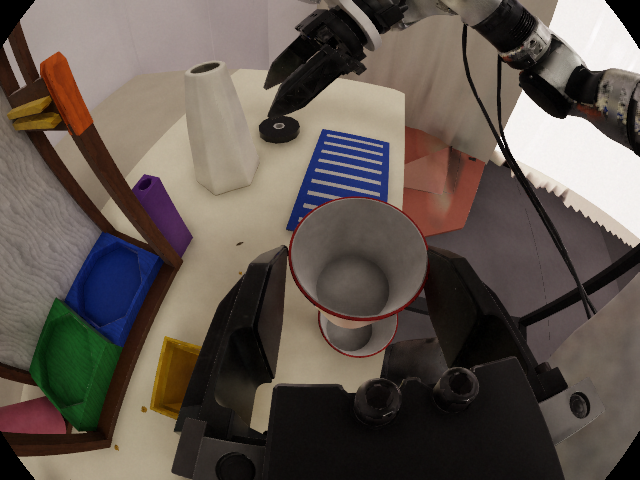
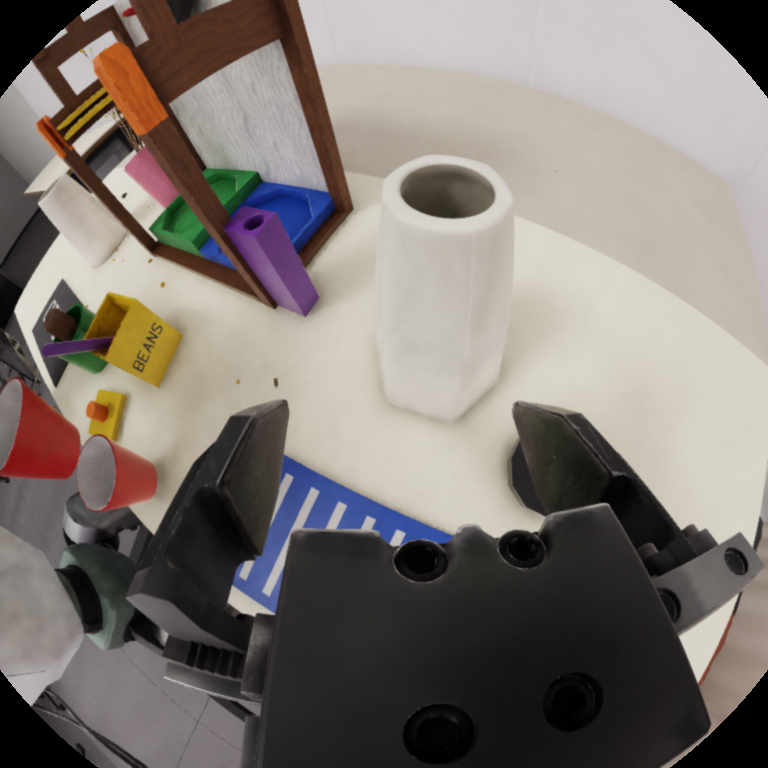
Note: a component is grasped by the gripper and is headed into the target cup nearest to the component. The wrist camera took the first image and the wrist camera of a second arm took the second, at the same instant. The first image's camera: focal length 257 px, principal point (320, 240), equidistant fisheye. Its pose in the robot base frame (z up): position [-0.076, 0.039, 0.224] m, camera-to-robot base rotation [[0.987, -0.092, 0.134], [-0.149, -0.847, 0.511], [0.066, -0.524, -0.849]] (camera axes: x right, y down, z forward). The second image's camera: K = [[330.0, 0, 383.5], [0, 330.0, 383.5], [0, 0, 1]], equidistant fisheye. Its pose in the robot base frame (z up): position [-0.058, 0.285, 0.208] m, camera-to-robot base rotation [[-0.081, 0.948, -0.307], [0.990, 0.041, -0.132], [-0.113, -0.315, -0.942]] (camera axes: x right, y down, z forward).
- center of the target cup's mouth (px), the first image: (359, 316)
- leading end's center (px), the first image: (351, 297)
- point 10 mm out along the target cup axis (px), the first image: (362, 312)
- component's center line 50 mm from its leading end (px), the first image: (361, 249)
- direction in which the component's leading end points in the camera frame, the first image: [0.03, 0.55, 0.84]
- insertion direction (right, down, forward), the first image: [-0.07, 0.52, 0.85]
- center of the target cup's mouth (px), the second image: (94, 472)
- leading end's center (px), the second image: (66, 451)
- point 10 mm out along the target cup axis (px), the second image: (83, 470)
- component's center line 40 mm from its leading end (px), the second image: (15, 431)
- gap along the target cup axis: 29.9 mm
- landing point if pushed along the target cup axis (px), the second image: (100, 459)
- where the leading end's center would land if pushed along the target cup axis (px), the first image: (342, 312)
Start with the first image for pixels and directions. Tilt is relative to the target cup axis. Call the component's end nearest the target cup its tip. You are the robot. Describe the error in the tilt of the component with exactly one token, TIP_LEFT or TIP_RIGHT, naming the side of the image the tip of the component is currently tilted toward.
TIP_RIGHT
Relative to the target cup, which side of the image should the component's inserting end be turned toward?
Left
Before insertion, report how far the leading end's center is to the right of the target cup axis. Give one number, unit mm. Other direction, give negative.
-10.8
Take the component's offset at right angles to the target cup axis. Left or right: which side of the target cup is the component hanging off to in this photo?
left
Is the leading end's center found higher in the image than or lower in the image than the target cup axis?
higher
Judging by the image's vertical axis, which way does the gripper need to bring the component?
Down
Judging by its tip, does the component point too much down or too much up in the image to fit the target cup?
down
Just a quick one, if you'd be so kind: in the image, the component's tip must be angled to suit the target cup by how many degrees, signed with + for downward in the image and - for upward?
-2°
